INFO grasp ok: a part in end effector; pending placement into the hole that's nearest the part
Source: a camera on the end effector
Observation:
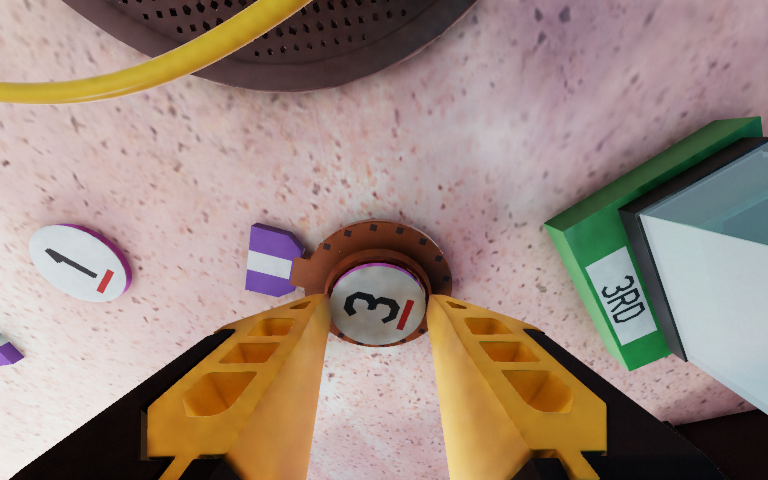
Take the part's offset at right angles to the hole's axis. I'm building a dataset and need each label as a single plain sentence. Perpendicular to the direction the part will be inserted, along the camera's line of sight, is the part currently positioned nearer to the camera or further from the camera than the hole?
It is positioned nearer to the camera.
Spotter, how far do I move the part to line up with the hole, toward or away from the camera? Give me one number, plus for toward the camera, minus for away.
-2.8 mm
